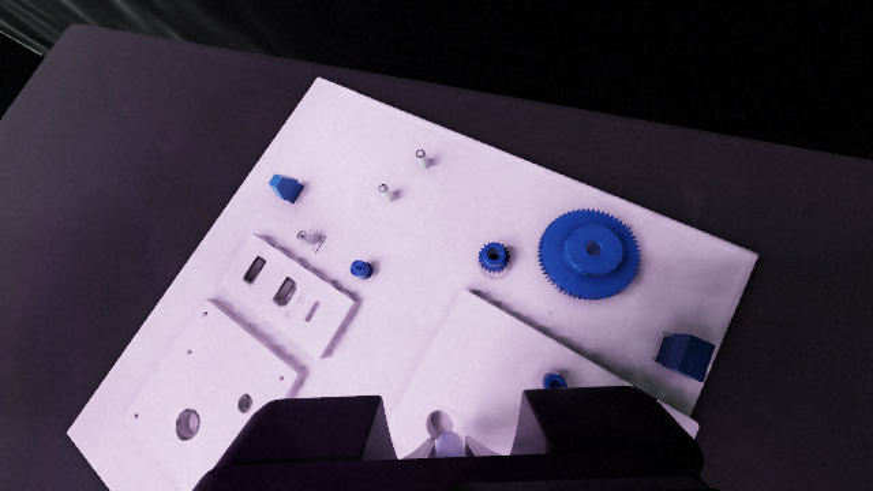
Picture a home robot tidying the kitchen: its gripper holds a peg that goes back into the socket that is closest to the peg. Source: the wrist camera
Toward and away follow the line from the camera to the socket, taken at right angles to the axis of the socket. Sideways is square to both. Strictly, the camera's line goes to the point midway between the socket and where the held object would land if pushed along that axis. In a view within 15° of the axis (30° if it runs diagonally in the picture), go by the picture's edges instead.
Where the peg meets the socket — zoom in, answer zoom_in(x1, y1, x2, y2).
zoom_in(390, 351, 530, 491)
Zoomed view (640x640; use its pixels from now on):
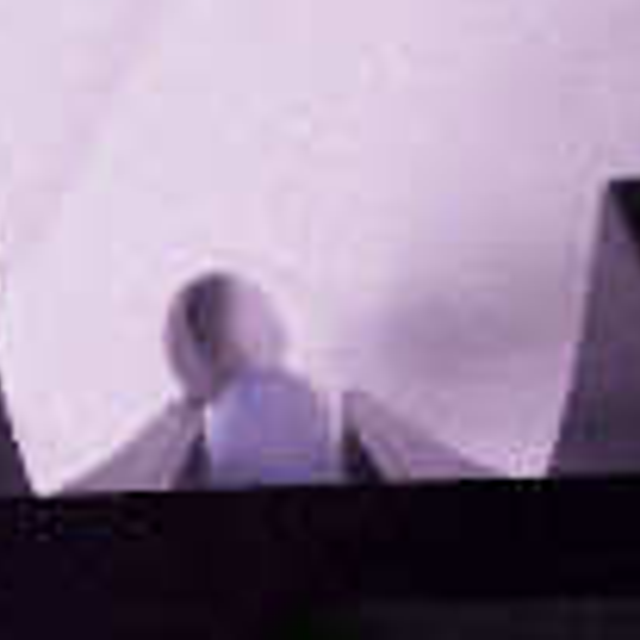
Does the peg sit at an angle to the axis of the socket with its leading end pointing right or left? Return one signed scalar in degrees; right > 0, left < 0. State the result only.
-5
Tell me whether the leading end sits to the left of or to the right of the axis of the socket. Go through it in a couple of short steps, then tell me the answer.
Leading end at (272, 444), socket at (224, 340)
Gap along the axis ≈ 24.2 mm
Pushed straight in, it lands at (297, 367)
Its miss has a component of 77.9 px right
Scale that way ≈ 7.67 px/mm
Offset = 77.9 / 7.67 = 10.2 mm
So: Right
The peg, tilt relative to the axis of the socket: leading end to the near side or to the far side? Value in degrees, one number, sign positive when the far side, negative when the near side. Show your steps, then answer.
Leading end at (272, 444)
10 mm back along its center line: (274, 469)
If it were straight, that would be at (260, 483)
The difference has a component of 19.0 px to the near side
At about 9.85 px/mm, that's 19.0 / 9.85 = 1.9 mm
Its rear end leans asin(1.9 / 10) = 11° that way, so its leading end points to the far side
So: 11
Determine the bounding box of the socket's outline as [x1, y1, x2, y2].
[165, 271, 286, 409]
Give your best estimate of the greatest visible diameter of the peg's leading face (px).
158 px
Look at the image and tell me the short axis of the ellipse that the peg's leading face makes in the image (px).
131 px
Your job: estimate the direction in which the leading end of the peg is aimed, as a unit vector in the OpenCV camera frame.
[0.03, 0.38, 0.92]
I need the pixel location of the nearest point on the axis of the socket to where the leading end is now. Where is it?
(190, 412)
